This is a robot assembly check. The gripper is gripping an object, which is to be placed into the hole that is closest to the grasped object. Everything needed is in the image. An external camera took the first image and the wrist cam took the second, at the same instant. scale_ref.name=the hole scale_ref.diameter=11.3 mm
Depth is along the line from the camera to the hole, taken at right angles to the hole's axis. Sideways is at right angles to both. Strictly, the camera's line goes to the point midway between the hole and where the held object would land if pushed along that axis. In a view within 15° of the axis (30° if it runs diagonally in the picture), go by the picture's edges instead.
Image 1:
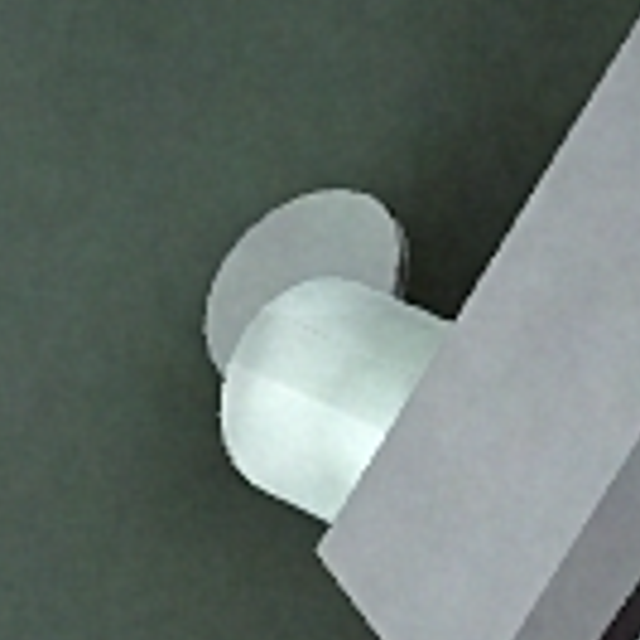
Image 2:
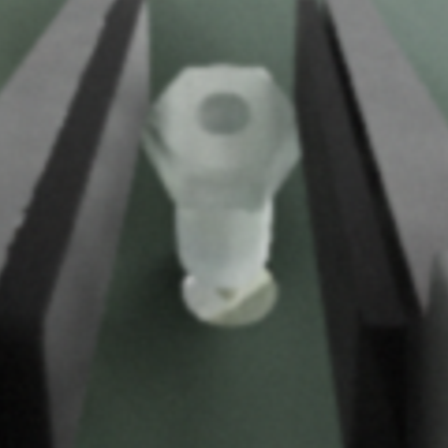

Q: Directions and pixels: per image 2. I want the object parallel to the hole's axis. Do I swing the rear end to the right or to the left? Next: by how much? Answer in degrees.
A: 0.0°
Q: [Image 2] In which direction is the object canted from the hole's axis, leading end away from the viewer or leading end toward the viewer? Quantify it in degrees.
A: Away, 14.2°
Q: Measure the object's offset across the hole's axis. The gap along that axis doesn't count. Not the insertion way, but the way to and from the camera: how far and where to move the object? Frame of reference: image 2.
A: 3.7 mm closer to the camera
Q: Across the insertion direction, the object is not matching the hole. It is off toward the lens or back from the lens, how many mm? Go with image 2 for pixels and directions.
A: Back from the lens, 3.7 mm.
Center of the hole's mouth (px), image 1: (306,293)
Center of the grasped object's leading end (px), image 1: (304,383)
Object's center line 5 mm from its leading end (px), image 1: (366,412)
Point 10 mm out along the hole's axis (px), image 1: (410,395)
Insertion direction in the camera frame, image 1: [-0.46, -0.47, 0.75]
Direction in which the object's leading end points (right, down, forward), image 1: [-0.56, -0.25, 0.79]
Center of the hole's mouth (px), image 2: (230,286)
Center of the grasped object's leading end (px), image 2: (223,249)
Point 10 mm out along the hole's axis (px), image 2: (230,221)
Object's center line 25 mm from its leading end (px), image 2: (223,113)
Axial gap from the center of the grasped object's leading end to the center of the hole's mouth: 2.1 mm
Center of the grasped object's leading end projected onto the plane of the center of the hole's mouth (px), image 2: (223,262)
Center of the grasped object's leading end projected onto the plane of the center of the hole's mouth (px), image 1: (282,362)
